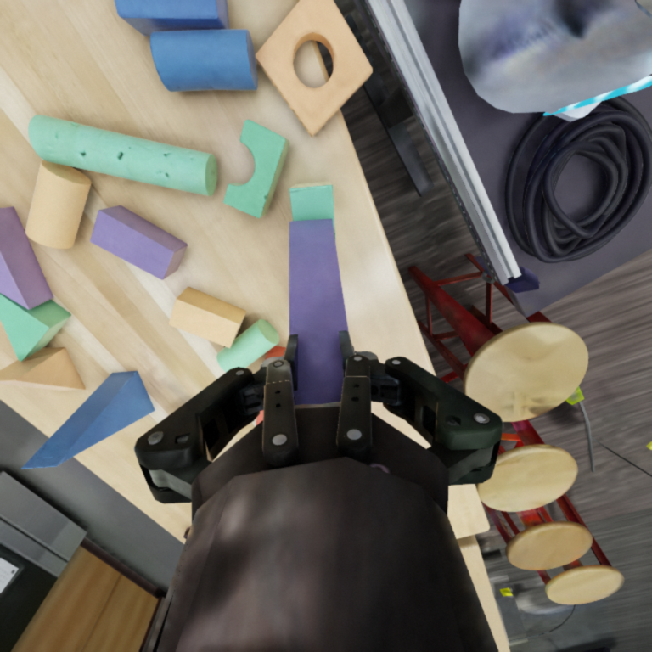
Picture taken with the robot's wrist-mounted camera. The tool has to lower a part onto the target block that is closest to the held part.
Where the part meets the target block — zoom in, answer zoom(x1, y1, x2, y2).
zoom(130, 10, 490, 370)
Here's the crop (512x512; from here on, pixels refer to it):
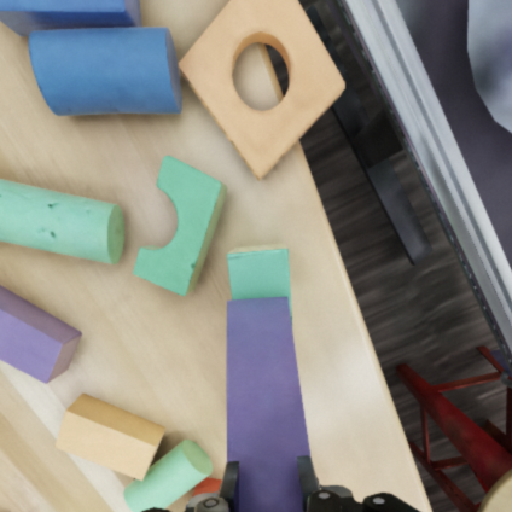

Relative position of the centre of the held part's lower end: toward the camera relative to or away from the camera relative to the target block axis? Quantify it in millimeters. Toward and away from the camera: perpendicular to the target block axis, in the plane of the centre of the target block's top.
12 mm toward

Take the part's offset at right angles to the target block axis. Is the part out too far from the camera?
No

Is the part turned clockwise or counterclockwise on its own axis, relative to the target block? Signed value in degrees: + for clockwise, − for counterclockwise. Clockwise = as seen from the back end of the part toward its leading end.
1

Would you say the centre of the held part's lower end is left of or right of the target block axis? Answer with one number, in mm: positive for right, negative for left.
-4

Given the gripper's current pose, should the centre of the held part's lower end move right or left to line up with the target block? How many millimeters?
4 mm right

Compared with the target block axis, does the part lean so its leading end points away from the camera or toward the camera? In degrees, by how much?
0 deg

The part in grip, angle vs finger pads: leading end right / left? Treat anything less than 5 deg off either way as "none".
none
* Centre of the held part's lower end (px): [261, 358]
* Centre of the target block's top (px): [267, 374]
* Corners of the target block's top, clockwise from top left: [225, 253], [289, 248], [300, 470], [251, 473]
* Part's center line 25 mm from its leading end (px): [261, 369]
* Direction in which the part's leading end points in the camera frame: [-0.02, -0.47, 0.88]
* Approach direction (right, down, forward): [-0.02, -0.47, 0.88]

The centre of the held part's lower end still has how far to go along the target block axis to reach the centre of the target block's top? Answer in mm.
Can't tell exactly at this size: probably 0 to 17 mm. A closer look would settle it.
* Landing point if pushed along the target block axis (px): [262, 357]
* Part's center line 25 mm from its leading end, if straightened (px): [261, 369]
